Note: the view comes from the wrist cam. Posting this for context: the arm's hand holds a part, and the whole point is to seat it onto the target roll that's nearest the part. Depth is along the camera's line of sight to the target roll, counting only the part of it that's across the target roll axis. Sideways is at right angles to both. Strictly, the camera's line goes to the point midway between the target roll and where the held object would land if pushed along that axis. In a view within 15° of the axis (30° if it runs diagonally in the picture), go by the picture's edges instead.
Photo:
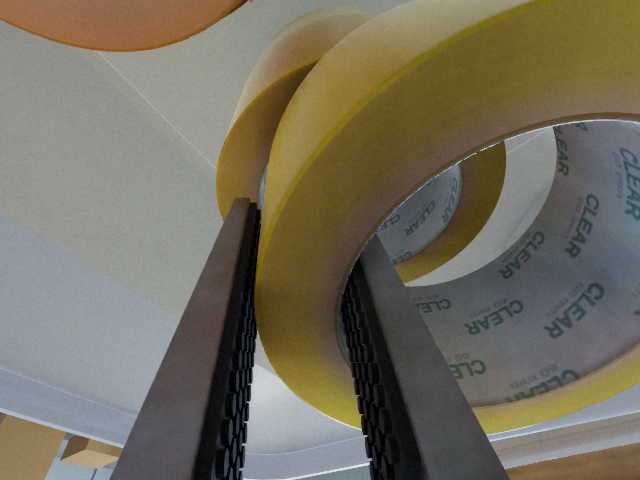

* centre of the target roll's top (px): [359, 205]
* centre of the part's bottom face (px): [431, 190]
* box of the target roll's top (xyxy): [216, 52, 506, 293]
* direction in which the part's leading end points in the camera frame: [-0.08, -0.56, 0.83]
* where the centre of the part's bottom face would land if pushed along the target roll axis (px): [423, 174]
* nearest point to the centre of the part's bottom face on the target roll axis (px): [362, 222]
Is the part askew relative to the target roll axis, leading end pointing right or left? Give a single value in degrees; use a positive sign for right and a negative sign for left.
-6
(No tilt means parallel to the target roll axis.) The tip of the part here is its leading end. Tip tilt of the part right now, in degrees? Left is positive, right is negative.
+6°
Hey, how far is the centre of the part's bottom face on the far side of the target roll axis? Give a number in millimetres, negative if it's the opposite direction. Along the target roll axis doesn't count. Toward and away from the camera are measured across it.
-4.7
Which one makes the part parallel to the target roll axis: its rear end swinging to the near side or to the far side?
far side
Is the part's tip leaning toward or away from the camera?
It's leaning away from the camera.
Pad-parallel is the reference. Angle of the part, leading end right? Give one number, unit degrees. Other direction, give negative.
0
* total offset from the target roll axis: 28.7 mm
